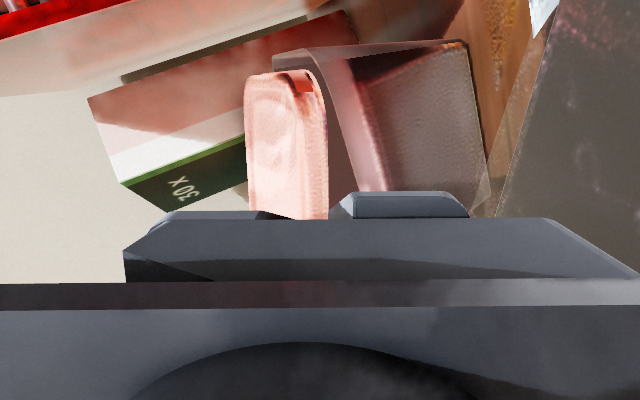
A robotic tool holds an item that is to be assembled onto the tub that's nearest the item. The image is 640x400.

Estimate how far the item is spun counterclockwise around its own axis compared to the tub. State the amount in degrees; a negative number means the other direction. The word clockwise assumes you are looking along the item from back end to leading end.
1
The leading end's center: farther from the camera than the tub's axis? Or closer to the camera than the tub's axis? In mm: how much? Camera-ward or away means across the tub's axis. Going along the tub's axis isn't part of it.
Hard to tell from this view: somewhere between 2 mm farther and 13 mm farther. I'd look again from closer, or from another side.
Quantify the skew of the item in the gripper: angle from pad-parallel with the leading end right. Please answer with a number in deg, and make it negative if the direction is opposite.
70
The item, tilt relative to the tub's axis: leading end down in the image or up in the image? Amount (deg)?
16° down
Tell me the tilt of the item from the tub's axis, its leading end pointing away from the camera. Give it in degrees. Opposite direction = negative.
10
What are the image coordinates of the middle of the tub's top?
(320, 159)
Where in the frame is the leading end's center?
(286, 189)
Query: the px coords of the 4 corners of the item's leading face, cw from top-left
(257, 74), (327, 67), (329, 355), (266, 251)
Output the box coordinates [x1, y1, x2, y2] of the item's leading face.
[257, 67, 329, 355]
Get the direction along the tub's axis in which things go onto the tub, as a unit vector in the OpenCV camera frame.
[0.92, -0.37, 0.15]
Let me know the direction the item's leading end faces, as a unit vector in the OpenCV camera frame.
[0.94, -0.10, 0.32]
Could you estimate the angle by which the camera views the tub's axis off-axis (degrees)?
79
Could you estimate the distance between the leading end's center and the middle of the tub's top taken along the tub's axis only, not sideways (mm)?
19
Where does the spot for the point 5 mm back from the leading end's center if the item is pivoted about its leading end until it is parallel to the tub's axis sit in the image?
(276, 193)
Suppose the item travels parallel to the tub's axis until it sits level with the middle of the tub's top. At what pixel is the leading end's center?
(323, 175)
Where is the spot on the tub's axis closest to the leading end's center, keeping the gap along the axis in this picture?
(282, 174)
